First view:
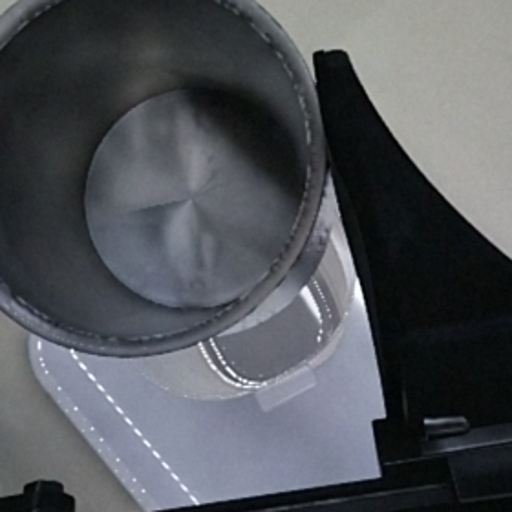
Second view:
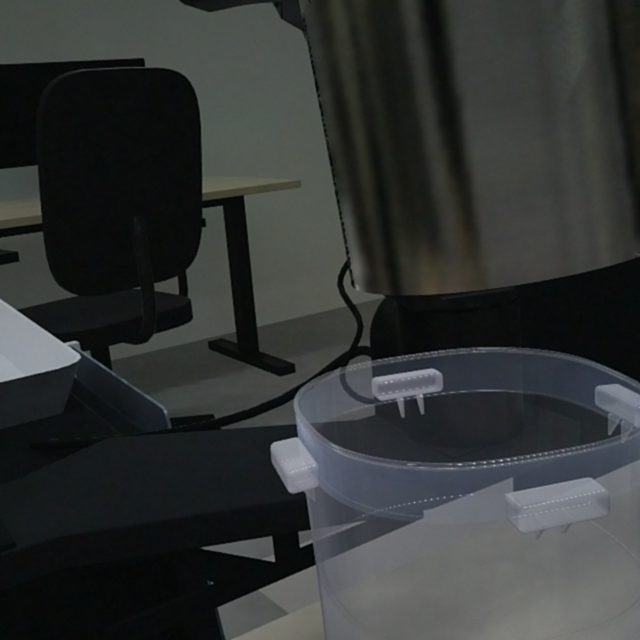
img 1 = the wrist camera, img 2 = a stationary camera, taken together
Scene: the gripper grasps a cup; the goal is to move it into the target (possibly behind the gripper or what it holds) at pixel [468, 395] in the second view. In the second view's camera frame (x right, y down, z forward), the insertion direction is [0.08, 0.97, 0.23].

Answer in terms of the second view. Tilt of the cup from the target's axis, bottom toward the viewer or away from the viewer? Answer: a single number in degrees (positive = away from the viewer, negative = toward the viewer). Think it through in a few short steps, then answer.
If it were straight, the cup would be seen about 80° from end-on
It's seen about 81° from end-on
Its tail end leans 81 - 80 = 1° away from the viewer, so its bottom points toward the viewer
Answer: -1
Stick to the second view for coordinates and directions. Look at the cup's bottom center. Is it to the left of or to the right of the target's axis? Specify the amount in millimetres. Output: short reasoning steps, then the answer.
Bottom at (507, 255), target at (468, 395)
Gap along the axis ≈ 32.0 mm
Pushed straight in, it lands at (512, 394)
Its miss has a component of 43.9 px to the right
Scale that way ≈ 4.47 px/mm
Offset = 43.9 / 4.47 = 9.8 mm
Answer: 9.8 mm right
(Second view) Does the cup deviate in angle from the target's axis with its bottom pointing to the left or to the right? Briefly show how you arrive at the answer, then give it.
Bottom at (507, 255)
50 mm back along its center line: (472, 19)
If it were straight, that would be at (500, 15)
The difference has a component of 27.8 px to the left
At about 4.95 px/mm, that's 27.8 / 4.95 = 5.6 mm
Its tail end leans asin(5.6 / 50) = 6° that way, so its bottom points to the right
Answer: Right
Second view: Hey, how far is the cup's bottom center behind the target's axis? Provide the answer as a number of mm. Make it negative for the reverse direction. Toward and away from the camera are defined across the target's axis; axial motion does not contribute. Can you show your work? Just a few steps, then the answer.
Bottom at (507, 255), target at (468, 395)
Gap along the axis ≈ 32.0 mm
Pushed straight in, it lands at (512, 394)
Its miss has a component of 0.3 px toward the viewer
Scale that way ≈ 1.41 px/mm
Offset = 0.3 / 1.41 = 0.2 mm
Answer: -0.2
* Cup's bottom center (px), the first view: (201, 203)
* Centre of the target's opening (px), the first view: (218, 259)
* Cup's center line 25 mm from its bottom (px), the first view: (183, 192)
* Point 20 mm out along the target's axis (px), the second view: (464, 310)
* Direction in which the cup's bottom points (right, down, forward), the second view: [0.19, 0.96, 0.20]
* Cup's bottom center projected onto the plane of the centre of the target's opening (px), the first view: (217, 226)
